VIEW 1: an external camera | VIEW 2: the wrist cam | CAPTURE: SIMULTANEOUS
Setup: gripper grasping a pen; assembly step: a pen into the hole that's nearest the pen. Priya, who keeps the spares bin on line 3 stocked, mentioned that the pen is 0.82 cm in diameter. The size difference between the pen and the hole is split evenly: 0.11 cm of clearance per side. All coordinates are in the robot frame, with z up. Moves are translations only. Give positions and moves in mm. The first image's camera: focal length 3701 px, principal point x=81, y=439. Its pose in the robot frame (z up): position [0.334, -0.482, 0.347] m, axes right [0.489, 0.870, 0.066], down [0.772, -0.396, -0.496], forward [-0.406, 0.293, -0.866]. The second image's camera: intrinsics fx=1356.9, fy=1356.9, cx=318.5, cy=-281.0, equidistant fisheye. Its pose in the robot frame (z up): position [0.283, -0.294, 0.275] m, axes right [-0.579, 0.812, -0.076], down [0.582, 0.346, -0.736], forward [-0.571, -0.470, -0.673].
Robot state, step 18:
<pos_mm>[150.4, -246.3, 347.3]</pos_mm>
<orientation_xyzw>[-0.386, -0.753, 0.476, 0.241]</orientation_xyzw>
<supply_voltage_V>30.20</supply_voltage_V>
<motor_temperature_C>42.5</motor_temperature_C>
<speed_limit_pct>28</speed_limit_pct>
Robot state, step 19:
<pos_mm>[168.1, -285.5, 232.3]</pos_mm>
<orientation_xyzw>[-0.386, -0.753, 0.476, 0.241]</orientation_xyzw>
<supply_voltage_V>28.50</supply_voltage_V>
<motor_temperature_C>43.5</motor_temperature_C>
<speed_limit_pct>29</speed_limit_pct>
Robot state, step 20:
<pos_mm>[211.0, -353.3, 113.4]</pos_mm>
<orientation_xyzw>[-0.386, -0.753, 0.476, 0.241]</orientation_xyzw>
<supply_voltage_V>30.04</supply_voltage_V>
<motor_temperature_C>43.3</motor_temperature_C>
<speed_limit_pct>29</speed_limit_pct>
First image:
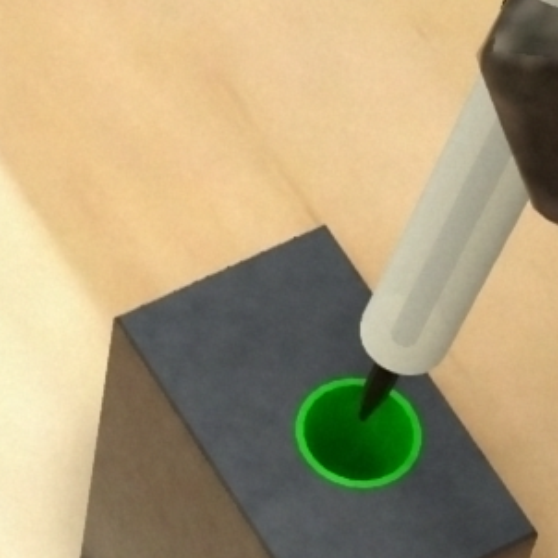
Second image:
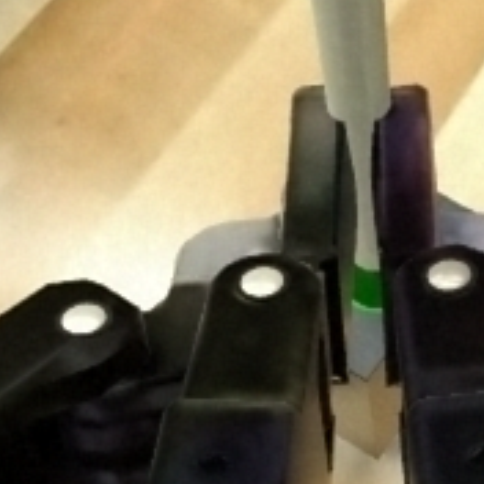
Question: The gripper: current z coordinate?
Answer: 113.4

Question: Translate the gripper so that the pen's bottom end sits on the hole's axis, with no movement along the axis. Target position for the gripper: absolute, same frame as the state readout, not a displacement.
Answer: [211.2, -353.5, 113.4]

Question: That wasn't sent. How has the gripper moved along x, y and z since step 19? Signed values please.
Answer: [42.9, -67.8, -118.9]
